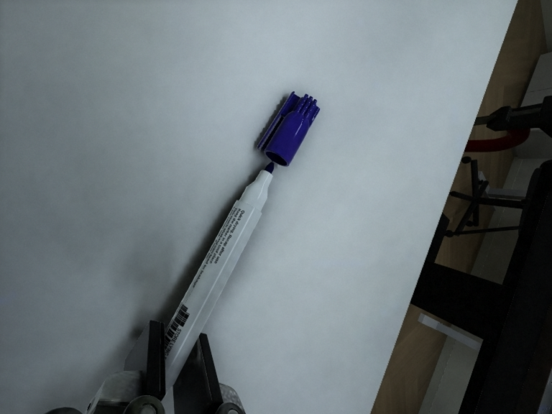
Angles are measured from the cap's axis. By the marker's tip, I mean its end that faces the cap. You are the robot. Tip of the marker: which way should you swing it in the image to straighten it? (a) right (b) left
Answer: a
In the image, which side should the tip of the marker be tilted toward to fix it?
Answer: Right
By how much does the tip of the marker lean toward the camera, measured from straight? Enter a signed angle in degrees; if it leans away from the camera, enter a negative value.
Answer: -5°
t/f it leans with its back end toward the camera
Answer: true
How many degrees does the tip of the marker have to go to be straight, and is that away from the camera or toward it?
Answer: 5°, toward the camera
